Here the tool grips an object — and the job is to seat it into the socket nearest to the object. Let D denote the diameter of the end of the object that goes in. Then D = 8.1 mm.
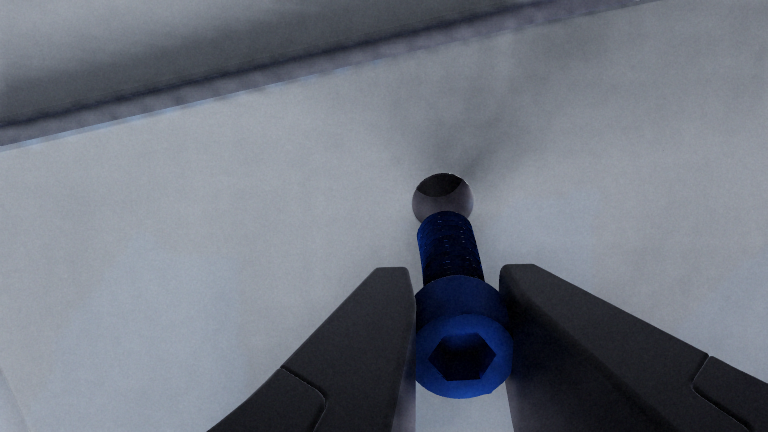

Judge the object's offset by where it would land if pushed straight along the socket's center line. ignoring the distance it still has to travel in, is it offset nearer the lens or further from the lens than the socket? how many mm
further from the lens, 1.5 mm
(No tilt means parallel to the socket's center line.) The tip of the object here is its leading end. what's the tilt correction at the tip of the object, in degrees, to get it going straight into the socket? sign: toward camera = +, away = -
-7°
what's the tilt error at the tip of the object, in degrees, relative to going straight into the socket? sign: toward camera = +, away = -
+7°
